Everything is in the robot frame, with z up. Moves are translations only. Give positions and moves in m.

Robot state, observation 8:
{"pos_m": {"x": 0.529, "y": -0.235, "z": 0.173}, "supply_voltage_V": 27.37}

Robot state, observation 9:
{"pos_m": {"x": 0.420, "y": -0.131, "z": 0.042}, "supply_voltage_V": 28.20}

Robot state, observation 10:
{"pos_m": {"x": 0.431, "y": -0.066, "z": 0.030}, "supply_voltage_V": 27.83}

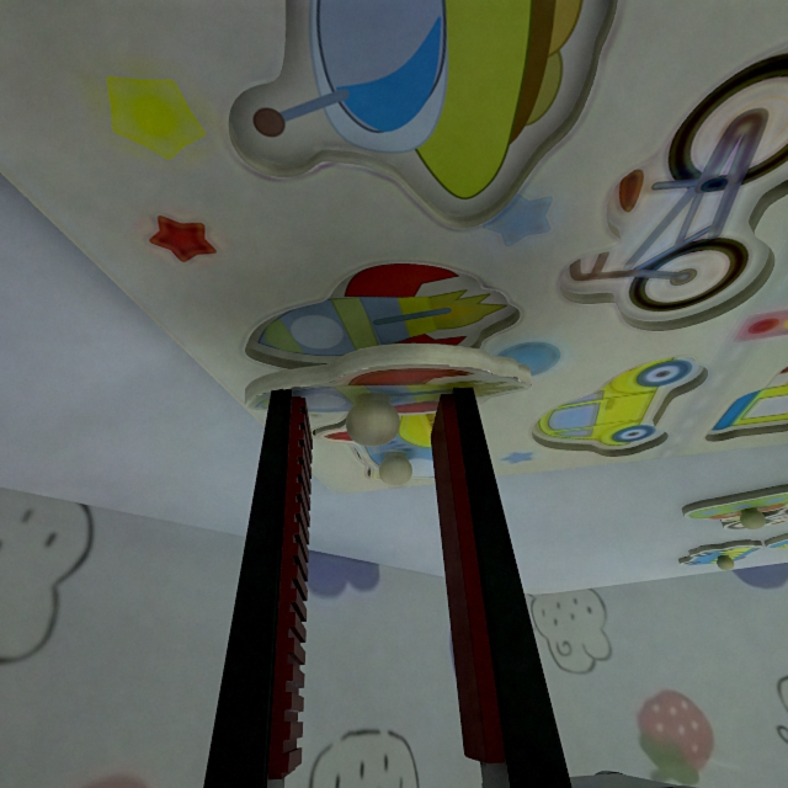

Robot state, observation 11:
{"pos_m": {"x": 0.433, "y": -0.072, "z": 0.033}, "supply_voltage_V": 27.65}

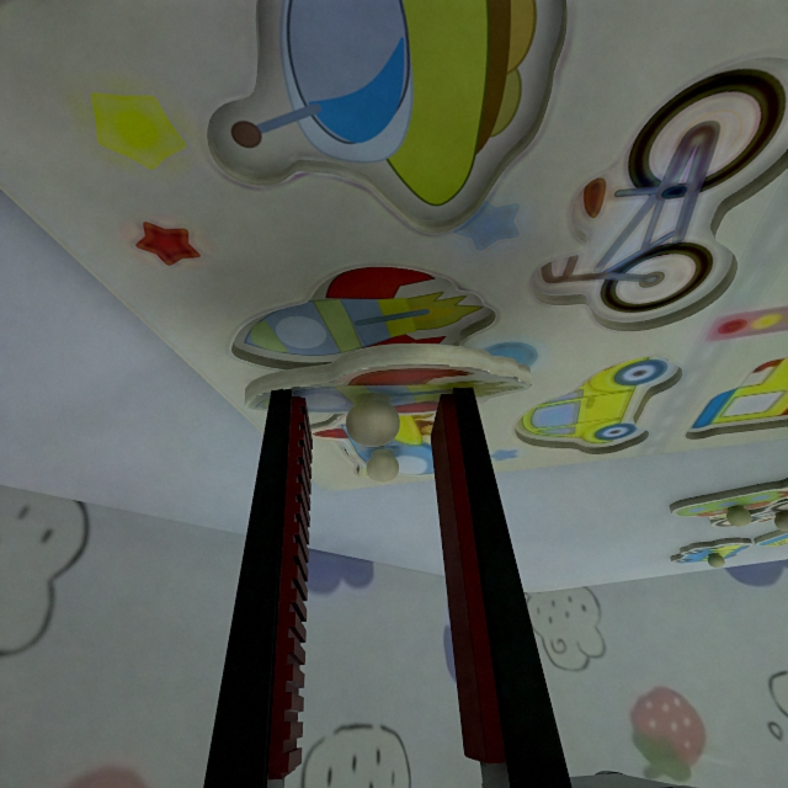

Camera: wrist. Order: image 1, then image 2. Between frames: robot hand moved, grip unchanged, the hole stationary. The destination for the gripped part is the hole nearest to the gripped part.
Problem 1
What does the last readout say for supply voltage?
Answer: 27.65 V
